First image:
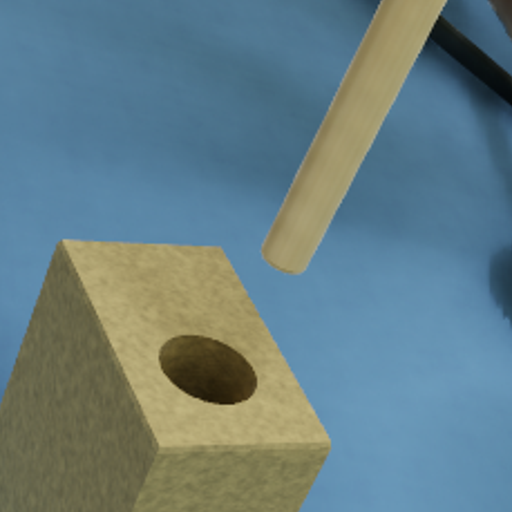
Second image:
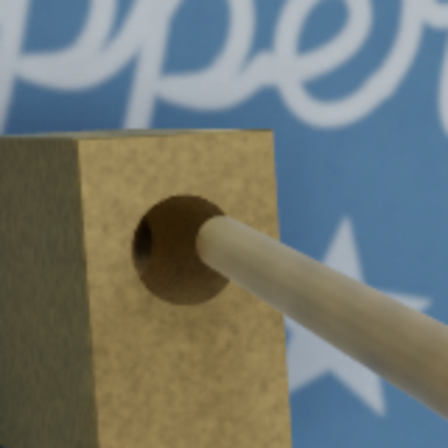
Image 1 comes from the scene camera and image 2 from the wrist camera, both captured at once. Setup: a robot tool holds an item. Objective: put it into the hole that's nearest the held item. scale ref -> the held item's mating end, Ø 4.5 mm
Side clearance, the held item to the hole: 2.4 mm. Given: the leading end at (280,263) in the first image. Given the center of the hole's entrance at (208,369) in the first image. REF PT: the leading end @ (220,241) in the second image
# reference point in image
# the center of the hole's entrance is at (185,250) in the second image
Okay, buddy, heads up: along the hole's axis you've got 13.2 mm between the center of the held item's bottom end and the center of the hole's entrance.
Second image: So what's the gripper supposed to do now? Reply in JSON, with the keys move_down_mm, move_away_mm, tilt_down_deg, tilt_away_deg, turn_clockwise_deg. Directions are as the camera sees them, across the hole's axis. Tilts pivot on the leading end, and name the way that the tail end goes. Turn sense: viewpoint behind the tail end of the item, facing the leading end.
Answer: {"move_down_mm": 1.0, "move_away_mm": 1.8, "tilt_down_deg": -6, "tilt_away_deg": 6, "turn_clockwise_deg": 0}
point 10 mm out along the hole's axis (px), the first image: (246,282)
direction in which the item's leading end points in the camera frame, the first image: [-0.44, 0.80, 0.41]
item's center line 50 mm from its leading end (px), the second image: (396,342)
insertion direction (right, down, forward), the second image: [-0.48, -0.12, 0.87]
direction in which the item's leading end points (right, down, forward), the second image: [-0.37, -0.22, 0.90]
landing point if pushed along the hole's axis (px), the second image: (166,236)
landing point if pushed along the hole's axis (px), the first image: (229,378)
